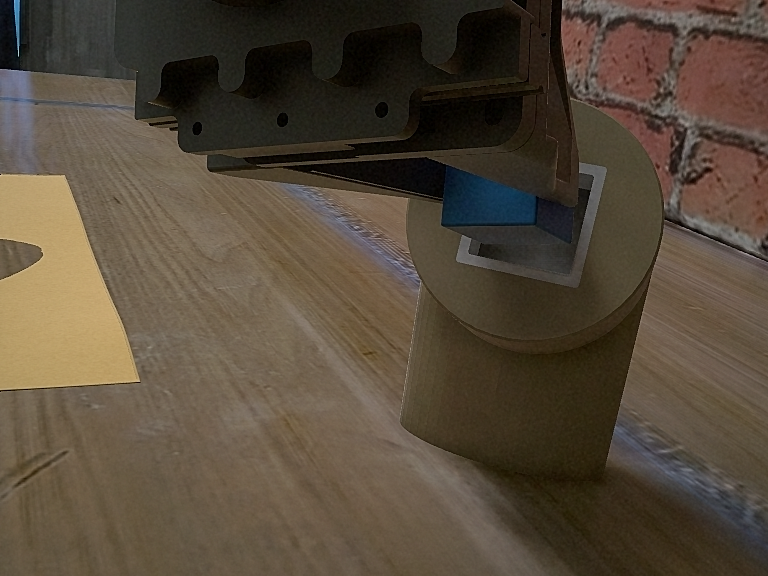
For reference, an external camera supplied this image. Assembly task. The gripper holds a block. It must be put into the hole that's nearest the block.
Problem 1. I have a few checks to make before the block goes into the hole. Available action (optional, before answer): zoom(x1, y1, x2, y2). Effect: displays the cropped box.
zoom(450, 70, 680, 300)
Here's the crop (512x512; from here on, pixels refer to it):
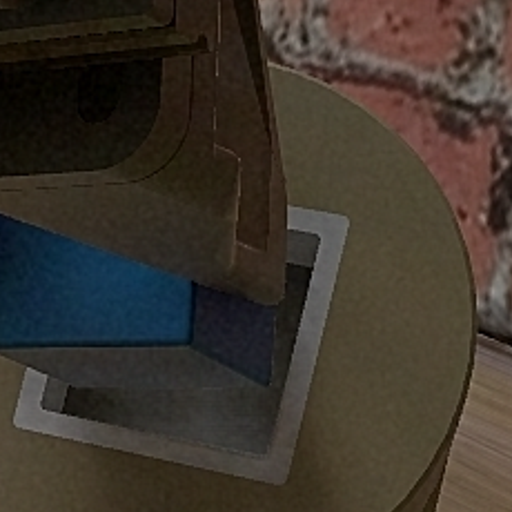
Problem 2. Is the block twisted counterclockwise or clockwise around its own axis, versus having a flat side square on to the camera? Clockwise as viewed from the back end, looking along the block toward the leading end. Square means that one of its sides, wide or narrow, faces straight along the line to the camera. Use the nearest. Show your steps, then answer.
Across its leading end, its midline runs from [170, 388] to [187, 182]
Square to the camera, that would run from [123, 375] to [235, 192]
So it's rolled about 30° counterclockwise
So: counterclockwise
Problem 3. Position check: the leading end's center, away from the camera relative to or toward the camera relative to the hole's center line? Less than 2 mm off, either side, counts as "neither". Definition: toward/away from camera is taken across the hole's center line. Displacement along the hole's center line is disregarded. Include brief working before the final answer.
Leading end at [178, 284], hole at [179, 322]
Gap along the axis ≈ 4.6 mm
Pushed straight in, it lands at [181, 295]
Its miss has a component of 25.8 px away from the camera
Scale that way ≈ 7.96 px/mm
Offset = 25.8 / 7.96 = 3.2 mm
So: away
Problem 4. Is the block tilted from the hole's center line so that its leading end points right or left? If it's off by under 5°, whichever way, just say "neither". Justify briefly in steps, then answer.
Leading end at [178, 284]
10 mm back along its center line: [145, 265]
If it were straight, that would be at [172, 261]
The difference has a component of 26.8 px left
At about 8.89 px/mm, that's 26.8 / 8.89 = 3.0 mm
Its back end leans asin(3.0 / 10) = 17° that way, so its leading end points right
So: right
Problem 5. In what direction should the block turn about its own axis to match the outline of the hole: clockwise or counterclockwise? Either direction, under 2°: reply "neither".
clockwise
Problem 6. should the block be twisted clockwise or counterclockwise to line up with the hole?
clockwise
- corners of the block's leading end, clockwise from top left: [91, 188], [288, 175], [272, 388], [74, 388]
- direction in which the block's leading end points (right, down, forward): [0.53, 0.14, 0.84]
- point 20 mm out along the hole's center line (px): [165, 278]
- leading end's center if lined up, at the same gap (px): [176, 313]
